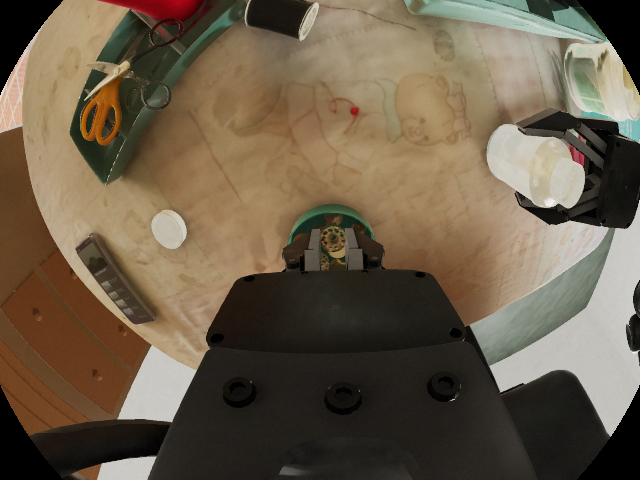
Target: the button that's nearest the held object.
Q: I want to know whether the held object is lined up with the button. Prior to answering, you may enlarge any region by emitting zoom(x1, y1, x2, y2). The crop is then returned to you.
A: zoom(290, 170, 390, 270)
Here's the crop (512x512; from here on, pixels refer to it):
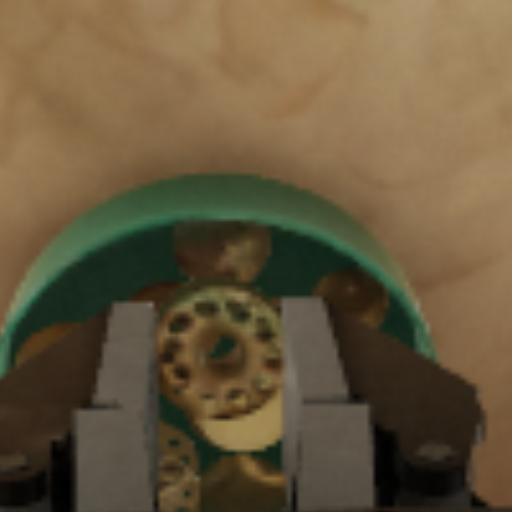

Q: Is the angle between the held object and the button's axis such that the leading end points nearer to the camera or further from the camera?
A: Further

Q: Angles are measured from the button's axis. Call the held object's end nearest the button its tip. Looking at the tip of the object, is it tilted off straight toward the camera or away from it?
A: Away

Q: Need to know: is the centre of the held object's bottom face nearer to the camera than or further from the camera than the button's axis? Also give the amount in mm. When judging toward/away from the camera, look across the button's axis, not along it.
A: 0.7 mm nearer
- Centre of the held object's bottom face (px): (217, 338)
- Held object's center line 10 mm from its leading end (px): (217, 355)
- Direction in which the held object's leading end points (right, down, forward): [0.04, -0.26, 0.96]
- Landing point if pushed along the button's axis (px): (210, 244)
